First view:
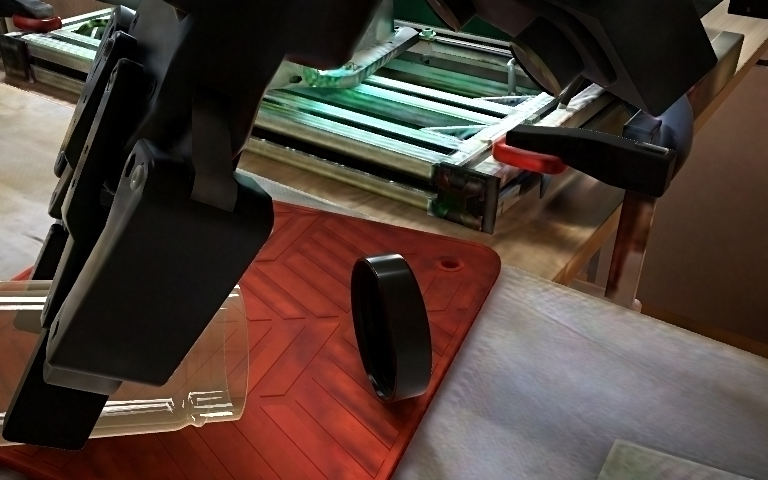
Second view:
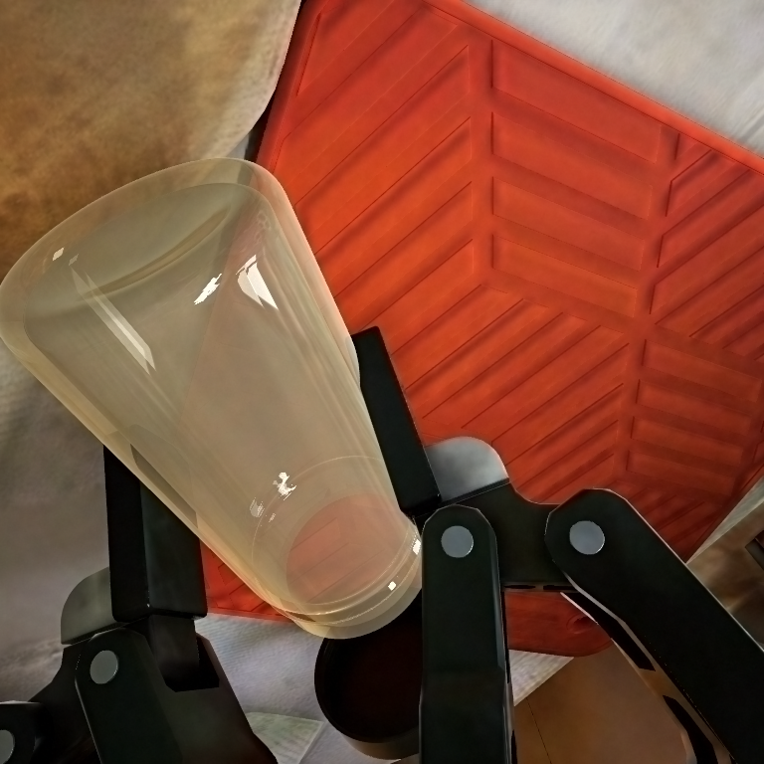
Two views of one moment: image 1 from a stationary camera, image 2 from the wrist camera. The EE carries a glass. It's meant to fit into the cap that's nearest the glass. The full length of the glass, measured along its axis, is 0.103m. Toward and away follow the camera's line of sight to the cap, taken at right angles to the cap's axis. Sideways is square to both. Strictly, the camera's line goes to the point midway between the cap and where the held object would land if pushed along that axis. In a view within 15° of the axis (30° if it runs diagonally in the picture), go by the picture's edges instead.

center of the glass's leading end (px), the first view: [235, 350]
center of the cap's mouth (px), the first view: [371, 329]
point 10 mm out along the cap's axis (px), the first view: [343, 335]
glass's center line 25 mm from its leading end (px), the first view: [155, 354]
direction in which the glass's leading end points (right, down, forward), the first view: [0.93, 0.00, 0.37]
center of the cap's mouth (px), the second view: [387, 655]
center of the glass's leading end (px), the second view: [352, 554]
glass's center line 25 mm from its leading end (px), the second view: [318, 505]
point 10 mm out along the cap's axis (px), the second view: [376, 638]
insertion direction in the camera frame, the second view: [0.33, 0.78, 0.53]
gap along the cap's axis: 45.2 mm
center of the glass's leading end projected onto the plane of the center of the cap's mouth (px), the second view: [403, 644]
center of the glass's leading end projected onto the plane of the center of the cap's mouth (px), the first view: [366, 324]
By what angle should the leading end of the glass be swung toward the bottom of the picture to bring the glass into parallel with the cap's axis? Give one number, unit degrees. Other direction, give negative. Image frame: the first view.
-7.9
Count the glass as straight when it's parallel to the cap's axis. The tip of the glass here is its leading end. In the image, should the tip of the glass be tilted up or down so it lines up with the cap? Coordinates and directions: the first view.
up
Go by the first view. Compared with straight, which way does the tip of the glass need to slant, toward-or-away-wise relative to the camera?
Toward the camera
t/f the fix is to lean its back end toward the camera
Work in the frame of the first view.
false
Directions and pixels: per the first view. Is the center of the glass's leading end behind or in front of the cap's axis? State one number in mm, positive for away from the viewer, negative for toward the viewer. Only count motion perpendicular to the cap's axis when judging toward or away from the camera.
+5.8
